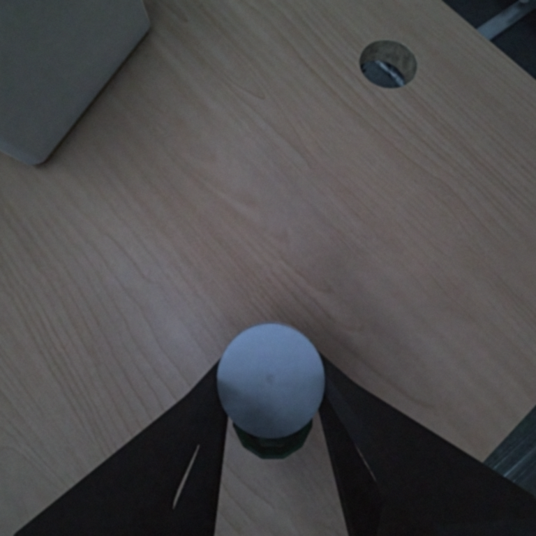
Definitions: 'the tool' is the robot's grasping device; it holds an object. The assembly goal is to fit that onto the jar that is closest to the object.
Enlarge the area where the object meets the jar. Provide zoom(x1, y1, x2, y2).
zoom(130, 240, 400, 510)
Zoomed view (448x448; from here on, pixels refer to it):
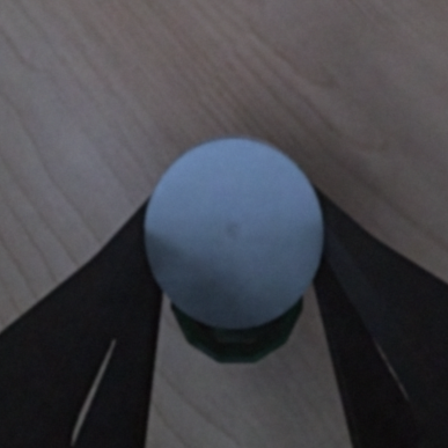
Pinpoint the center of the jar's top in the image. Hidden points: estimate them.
(236, 289)
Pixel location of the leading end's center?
(233, 218)
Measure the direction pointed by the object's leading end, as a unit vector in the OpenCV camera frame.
[0.00, 0.16, 0.99]
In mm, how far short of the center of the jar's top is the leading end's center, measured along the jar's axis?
7 mm
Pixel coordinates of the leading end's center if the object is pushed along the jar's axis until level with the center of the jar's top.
(233, 210)
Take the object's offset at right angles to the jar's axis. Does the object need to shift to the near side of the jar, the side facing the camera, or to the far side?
far
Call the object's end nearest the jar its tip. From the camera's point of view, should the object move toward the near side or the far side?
Toward the far side.
